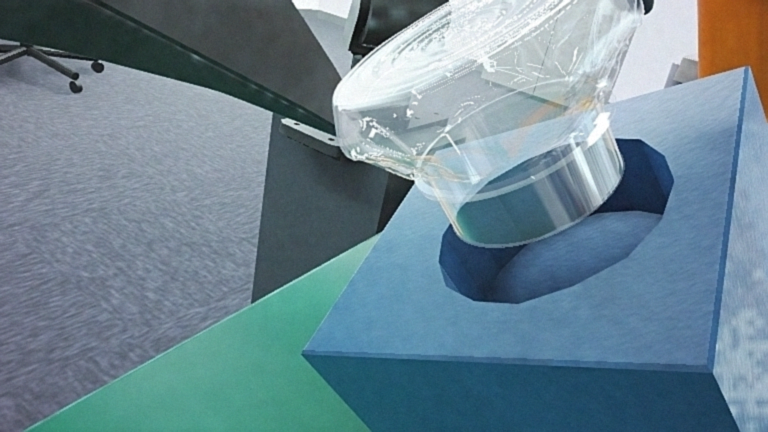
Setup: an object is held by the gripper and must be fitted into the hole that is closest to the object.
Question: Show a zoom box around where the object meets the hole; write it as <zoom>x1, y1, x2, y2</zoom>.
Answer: <zoom>338, 0, 768, 430</zoom>
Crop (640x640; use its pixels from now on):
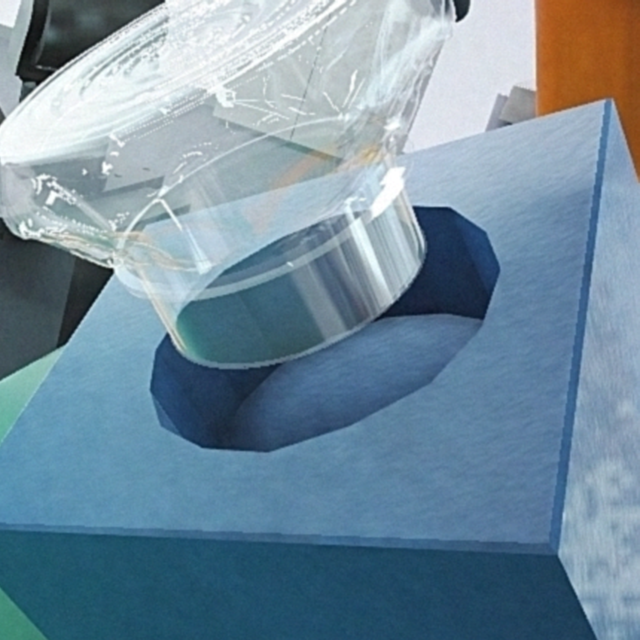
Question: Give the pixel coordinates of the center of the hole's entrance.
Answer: (306, 315)
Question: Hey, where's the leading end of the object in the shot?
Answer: (289, 281)
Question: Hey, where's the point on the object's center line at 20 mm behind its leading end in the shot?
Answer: (240, 175)
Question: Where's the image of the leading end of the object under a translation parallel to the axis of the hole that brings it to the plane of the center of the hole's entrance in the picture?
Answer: (308, 315)
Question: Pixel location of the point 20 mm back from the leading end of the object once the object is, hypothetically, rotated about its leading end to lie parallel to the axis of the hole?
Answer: (232, 179)
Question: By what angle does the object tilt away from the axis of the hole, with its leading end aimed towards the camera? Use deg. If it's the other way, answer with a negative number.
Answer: 0
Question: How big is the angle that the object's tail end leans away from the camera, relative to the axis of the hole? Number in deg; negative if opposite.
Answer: 0
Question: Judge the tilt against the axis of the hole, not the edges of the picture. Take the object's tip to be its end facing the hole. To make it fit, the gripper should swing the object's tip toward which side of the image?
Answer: Right
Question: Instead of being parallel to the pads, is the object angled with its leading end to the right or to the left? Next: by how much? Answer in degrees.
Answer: 1 deg right
